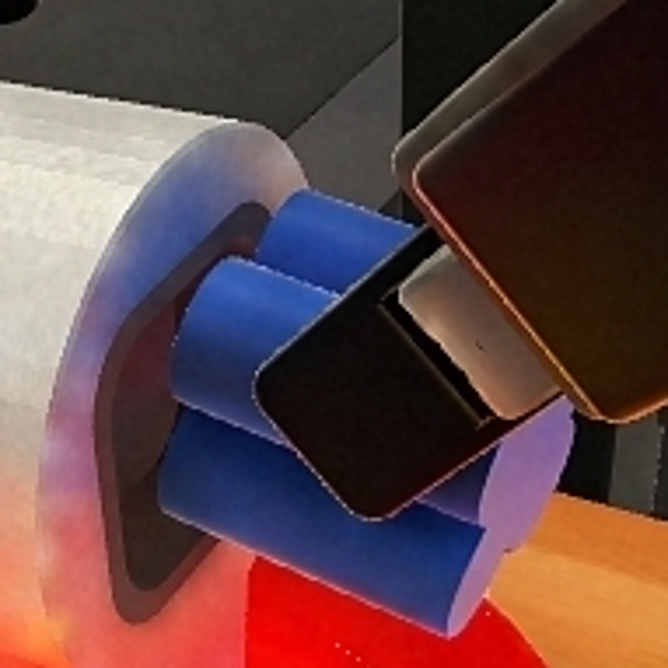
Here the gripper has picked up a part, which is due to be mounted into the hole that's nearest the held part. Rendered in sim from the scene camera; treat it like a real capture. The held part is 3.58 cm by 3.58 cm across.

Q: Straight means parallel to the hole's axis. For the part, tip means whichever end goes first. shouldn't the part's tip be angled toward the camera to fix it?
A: no
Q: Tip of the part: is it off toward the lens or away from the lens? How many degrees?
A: Toward the lens, 5°
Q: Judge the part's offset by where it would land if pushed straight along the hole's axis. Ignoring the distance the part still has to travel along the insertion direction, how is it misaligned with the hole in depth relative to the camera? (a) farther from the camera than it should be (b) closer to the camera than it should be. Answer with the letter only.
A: b
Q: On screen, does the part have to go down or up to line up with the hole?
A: Down
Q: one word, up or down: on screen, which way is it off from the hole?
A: up
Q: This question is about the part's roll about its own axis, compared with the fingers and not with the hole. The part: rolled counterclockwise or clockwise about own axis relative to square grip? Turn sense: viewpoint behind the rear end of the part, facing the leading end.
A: counterclockwise
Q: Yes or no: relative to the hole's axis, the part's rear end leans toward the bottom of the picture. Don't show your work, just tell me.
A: yes
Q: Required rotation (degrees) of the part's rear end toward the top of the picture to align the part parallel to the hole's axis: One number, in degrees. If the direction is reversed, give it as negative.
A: 8
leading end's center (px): [235, 353]
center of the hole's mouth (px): [196, 416]
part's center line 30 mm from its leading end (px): [458, 442]
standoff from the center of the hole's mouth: 4.7 mm
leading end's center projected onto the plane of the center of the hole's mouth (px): [202, 345]
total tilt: 9°
